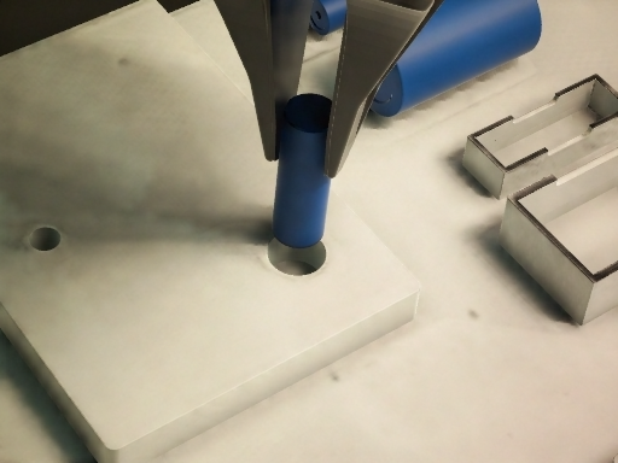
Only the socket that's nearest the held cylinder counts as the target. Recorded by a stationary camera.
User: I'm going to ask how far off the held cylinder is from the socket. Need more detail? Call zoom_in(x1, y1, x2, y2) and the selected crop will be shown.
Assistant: zoom_in(180, 70, 400, 290)
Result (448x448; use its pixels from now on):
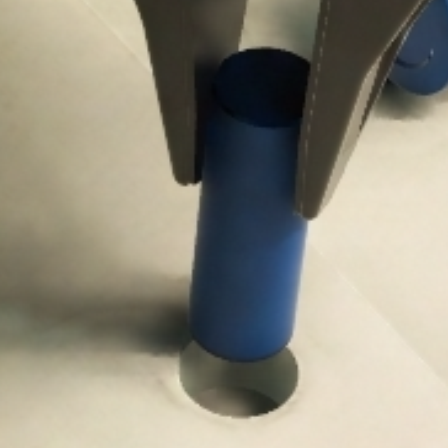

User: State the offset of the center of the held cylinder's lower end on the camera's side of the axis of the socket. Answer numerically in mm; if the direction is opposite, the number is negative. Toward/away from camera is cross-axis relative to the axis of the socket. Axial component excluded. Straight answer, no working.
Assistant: -7.6

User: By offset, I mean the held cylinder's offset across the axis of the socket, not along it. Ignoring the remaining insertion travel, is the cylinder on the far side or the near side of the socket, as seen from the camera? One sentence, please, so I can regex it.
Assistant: It is on the far side.

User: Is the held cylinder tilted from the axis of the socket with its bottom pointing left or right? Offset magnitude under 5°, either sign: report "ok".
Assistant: ok

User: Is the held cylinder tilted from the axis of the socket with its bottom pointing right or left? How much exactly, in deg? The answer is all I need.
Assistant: left, 1°
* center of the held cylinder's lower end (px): (240, 324)
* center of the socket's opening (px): (238, 371)
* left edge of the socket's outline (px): (178, 366)
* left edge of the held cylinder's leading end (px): (187, 319)
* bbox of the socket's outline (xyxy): [179, 326, 297, 416]
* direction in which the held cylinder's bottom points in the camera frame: [-0.08, 0.66, 0.75]
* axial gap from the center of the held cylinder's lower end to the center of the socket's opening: 1.6 mm
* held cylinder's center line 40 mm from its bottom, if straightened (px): (256, 132)
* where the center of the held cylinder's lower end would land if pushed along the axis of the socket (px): (240, 331)
